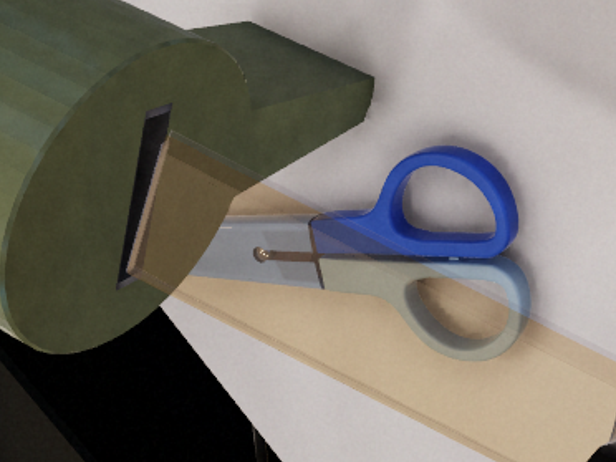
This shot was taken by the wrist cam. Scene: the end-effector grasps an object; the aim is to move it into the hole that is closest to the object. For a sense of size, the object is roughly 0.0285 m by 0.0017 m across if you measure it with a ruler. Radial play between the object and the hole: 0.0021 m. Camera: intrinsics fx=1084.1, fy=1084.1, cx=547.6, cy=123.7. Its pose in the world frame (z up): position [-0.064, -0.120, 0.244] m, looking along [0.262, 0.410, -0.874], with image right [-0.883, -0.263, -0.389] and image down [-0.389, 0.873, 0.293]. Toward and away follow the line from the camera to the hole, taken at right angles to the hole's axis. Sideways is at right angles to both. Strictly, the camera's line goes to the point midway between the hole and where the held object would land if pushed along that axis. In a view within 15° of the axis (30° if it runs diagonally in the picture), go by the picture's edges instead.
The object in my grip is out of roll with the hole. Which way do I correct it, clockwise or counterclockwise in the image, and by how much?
Clockwise, by 4°.

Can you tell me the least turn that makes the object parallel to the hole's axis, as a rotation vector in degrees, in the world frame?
[0, 11, 8]

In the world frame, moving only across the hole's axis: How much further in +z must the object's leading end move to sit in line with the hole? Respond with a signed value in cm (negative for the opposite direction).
-1.07

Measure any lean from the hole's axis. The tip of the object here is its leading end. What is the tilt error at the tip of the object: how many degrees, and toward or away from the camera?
13° toward the camera

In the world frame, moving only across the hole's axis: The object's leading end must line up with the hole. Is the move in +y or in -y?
+y

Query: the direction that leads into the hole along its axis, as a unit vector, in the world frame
[1.00, 0.00, 0.00]

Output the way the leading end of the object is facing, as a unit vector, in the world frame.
[0.97, -0.14, 0.19]

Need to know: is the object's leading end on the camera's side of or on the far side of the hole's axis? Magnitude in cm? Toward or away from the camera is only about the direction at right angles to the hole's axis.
camera's side, 1.34 cm

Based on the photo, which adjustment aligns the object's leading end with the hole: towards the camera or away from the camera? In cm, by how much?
away, 1.34 cm

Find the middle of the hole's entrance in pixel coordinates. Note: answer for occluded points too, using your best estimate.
(143, 198)

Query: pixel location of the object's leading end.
(146, 203)

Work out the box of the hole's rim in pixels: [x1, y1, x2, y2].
[117, 111, 170, 283]

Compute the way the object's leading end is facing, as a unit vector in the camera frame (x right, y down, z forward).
[-0.89, -0.45, 0.04]

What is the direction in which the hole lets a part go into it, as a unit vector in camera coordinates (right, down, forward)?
[-0.88, -0.39, 0.26]

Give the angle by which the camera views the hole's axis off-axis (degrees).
58°

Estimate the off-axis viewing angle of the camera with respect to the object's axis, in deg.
72°

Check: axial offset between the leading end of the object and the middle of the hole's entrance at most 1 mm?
no

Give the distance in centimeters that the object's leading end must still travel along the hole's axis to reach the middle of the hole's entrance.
0.93 cm

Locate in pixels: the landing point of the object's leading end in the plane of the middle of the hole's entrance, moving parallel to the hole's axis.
(101, 179)

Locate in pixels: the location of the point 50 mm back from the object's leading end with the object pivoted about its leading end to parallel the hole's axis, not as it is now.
(411, 340)
